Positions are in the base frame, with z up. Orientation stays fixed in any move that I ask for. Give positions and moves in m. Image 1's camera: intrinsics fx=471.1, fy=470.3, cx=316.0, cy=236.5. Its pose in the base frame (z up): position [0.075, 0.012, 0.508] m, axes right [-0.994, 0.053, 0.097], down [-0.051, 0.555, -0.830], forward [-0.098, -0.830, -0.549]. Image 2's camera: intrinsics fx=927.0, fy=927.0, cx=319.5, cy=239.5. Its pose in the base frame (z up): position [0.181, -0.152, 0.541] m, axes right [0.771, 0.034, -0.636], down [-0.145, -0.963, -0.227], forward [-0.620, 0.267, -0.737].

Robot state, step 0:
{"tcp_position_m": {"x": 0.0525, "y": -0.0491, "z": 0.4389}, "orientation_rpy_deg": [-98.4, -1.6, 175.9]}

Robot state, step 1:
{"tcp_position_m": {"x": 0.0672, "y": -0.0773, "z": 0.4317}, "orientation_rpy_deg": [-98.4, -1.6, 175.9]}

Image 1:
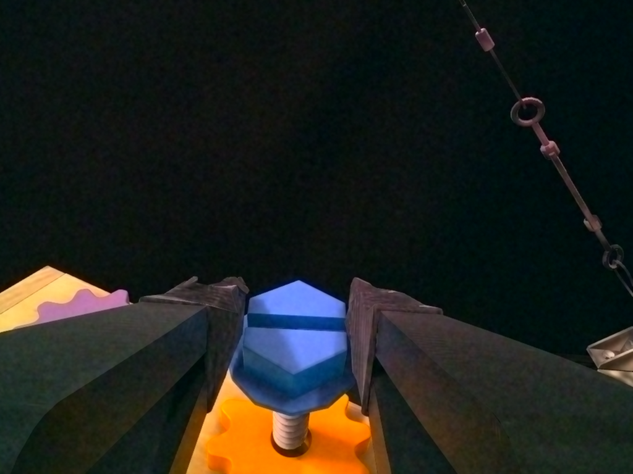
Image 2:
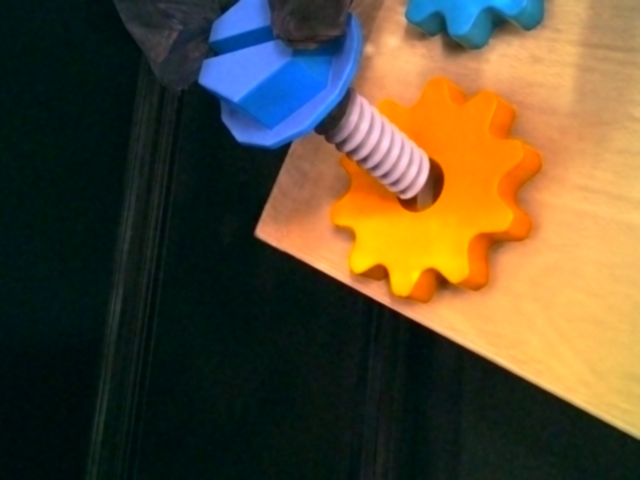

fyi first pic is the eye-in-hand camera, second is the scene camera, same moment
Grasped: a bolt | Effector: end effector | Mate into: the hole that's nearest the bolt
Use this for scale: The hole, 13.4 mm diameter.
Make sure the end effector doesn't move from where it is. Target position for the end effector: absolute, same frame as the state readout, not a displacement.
{"x": 0.0672, "y": -0.0773, "z": 0.4317}

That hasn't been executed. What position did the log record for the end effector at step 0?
{"x": 0.0525, "y": -0.0491, "z": 0.4389}

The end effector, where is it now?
{"x": 0.0672, "y": -0.0773, "z": 0.4317}
